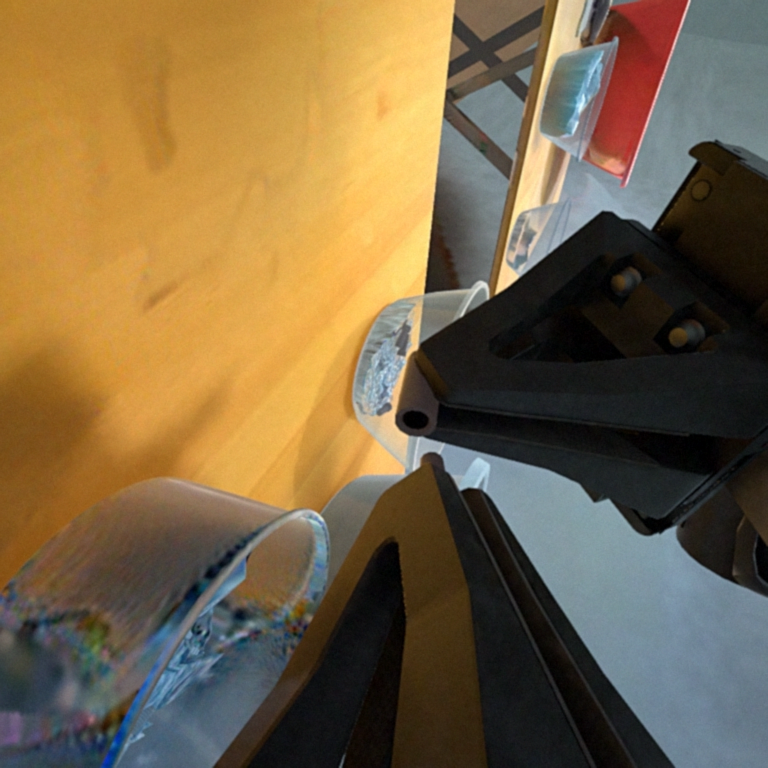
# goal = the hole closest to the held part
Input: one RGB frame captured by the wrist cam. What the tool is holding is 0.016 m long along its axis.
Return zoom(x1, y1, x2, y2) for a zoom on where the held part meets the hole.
zoom(380, 380, 480, 480)
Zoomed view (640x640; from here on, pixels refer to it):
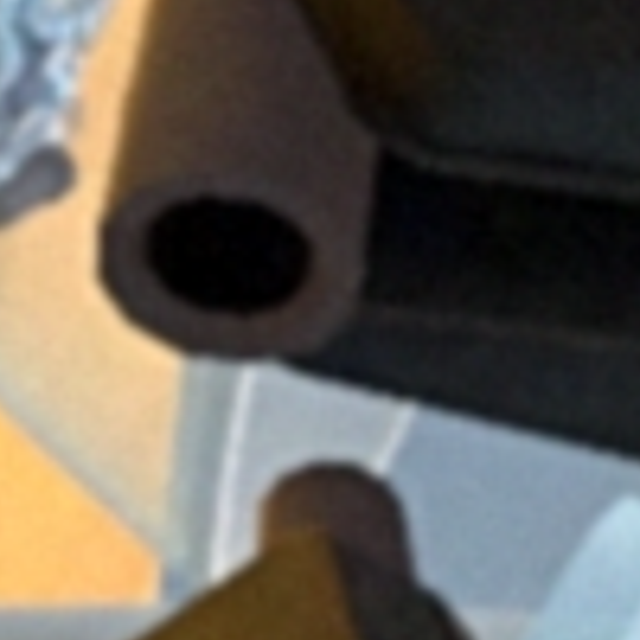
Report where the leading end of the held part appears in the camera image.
x=330, y=520
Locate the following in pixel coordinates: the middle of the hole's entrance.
x=225, y=269
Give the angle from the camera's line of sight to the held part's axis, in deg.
36.3
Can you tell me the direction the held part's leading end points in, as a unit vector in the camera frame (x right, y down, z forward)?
[0.03, -0.47, 0.88]
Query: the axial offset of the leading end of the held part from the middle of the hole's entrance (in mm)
7.2
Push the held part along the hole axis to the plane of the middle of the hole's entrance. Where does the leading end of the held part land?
x=353, y=356
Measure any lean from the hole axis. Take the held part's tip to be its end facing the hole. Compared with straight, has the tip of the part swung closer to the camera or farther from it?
farther
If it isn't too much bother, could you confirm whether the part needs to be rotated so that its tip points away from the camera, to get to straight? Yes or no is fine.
No
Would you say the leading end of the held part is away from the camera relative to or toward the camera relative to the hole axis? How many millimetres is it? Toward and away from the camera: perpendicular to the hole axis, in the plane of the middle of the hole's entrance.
2.8 mm away
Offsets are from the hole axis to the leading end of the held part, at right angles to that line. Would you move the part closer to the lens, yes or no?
Yes
